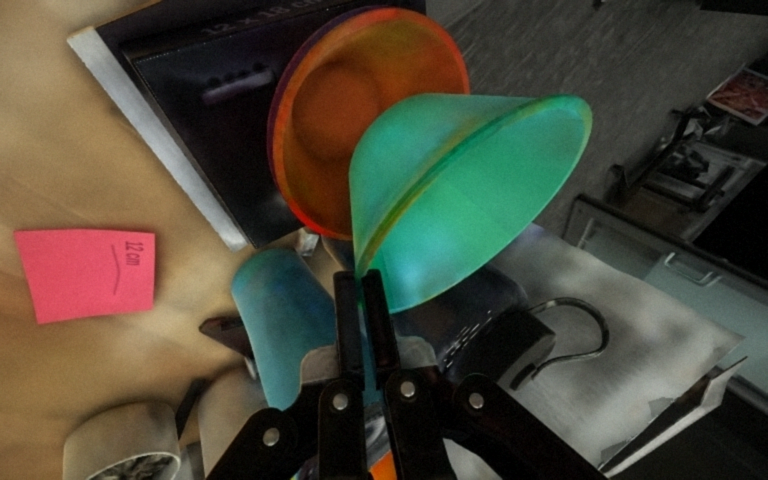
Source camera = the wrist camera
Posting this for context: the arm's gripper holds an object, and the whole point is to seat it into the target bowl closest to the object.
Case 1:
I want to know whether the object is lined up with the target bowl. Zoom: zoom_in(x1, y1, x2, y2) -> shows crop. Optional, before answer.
zoom_in(170, 0, 600, 430)
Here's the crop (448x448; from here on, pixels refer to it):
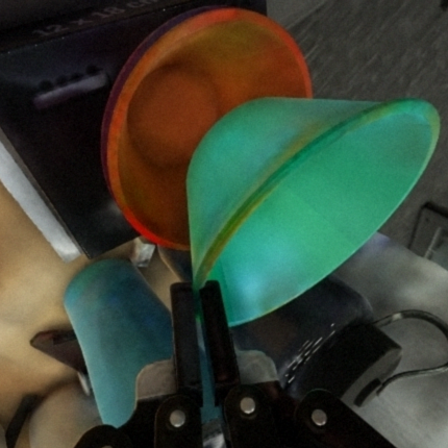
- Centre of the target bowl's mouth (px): (225, 151)
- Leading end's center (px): (242, 157)
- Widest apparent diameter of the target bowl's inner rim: 232 px
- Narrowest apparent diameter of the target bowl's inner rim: 175 px
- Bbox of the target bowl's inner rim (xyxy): [118, 22, 306, 244]
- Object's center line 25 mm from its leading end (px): (272, 190)
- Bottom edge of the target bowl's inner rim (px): (172, 241)
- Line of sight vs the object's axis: 53.9°
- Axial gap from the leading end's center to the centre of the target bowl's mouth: 13.3 mm
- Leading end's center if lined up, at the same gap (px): (240, 160)
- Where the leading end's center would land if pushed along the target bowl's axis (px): (226, 148)

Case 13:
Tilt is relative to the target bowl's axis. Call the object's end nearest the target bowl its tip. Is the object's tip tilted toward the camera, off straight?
Yes.

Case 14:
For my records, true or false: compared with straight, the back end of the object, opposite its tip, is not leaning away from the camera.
False

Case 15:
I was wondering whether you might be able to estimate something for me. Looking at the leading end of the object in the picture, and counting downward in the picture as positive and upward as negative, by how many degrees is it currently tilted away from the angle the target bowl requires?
-11.4°

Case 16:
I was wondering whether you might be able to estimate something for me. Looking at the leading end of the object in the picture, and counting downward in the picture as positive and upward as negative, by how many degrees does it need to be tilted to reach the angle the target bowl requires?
+11.4°

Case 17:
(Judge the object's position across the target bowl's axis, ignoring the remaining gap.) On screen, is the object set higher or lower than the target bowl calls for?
higher

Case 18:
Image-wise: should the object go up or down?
Down
